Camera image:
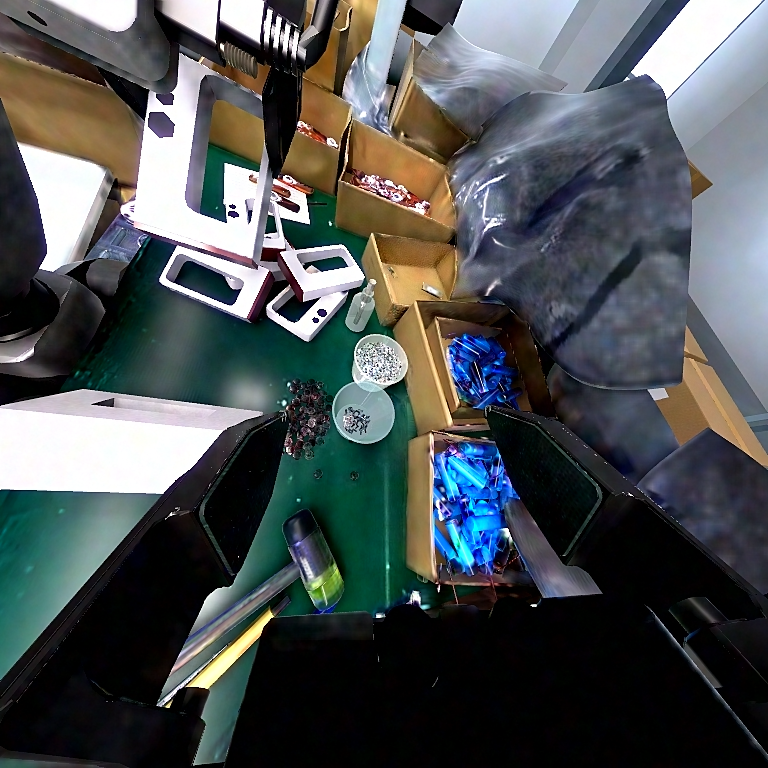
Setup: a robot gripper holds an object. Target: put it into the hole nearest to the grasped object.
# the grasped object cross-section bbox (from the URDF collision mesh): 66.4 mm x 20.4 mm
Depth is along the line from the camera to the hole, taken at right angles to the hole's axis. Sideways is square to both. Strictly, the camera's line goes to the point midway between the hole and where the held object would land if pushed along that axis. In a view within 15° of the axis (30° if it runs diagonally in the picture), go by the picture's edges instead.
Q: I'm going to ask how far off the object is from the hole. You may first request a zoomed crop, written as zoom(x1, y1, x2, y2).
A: zoom(0, 20, 470, 490)
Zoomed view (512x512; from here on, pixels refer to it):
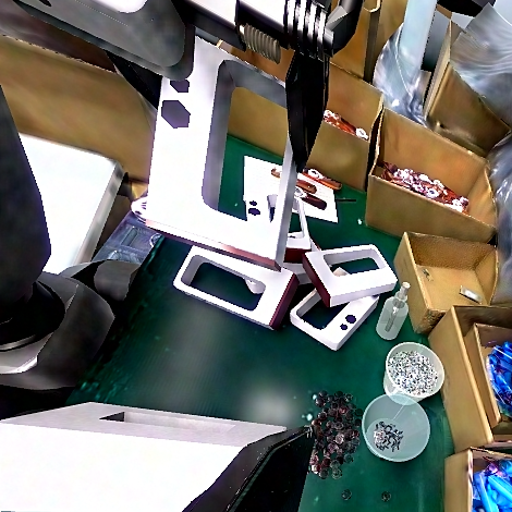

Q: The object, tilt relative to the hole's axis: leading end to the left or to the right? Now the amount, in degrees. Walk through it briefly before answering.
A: Leading end at (220, 251)
50 mm back along its center line: (232, 165)
If it were straight, that would be at (232, 168)
The difference has a component of 0.9 px to the left
At about 2.28 px/mm, that's 0.9 / 2.28 = 0.4 mm
Its back end leans asin(0.4 / 50) = 0° that way
Final answer: 0°

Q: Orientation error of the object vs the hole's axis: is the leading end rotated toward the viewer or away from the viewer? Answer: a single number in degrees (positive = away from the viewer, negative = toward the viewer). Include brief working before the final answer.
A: Leading end at (220, 251)
50 mm back along its center line: (232, 165)
If it were straight, that would be at (232, 168)
The difference has a component of 2.3 px toward the viewer
At about 0.74 px/mm, that's 2.3 / 0.74 = 3.1 mm
Its back end leans asin(3.1 / 50) = 4° that way, so its leading end points away from the viewer
Final answer: 4

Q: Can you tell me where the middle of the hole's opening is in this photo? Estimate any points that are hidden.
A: (174, 422)

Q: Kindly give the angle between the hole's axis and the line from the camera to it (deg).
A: 73

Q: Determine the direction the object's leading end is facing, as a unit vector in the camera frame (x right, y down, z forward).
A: [-0.25, 0.96, 0.15]

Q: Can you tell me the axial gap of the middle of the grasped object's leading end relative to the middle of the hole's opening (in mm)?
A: 118.6

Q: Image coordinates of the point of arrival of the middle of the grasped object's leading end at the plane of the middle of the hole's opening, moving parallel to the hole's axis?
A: (196, 431)

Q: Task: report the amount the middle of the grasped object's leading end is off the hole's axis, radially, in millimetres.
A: 24.0
